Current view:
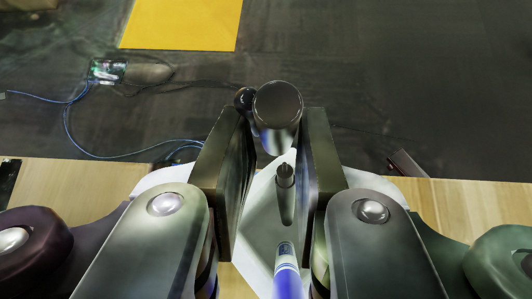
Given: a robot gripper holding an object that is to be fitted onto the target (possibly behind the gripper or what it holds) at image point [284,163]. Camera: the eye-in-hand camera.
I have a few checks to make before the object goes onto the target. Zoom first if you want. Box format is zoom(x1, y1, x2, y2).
zoom(230, 60, 350, 180)
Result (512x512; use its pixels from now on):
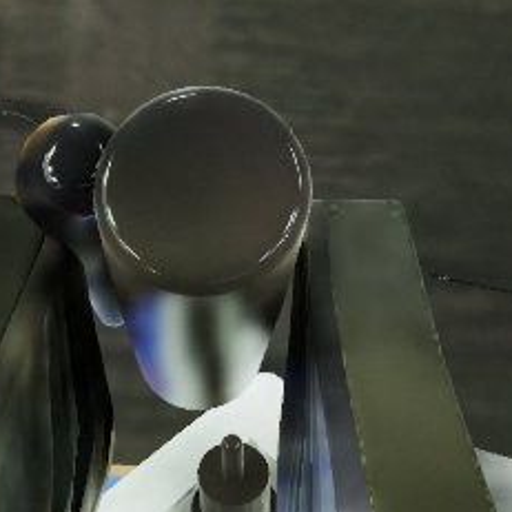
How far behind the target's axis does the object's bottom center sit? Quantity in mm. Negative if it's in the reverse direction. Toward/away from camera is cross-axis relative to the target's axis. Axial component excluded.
1.7
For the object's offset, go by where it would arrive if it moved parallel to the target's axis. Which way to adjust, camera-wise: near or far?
Near.
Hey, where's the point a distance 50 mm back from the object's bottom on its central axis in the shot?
(198, 193)
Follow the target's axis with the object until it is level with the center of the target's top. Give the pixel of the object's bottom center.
(200, 427)
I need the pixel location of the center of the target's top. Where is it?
(232, 441)
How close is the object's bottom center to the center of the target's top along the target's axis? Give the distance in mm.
24.5 mm
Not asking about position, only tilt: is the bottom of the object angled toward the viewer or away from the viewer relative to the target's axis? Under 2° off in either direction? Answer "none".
Away
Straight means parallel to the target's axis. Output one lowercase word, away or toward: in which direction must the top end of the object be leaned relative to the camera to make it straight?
away
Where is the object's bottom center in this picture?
(199, 348)
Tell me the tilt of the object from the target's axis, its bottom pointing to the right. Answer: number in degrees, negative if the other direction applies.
-1
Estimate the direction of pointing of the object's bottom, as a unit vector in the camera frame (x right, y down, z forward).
[0.04, 0.13, 0.99]
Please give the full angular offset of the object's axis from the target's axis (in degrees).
13°
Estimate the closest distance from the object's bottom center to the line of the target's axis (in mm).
4.2 mm
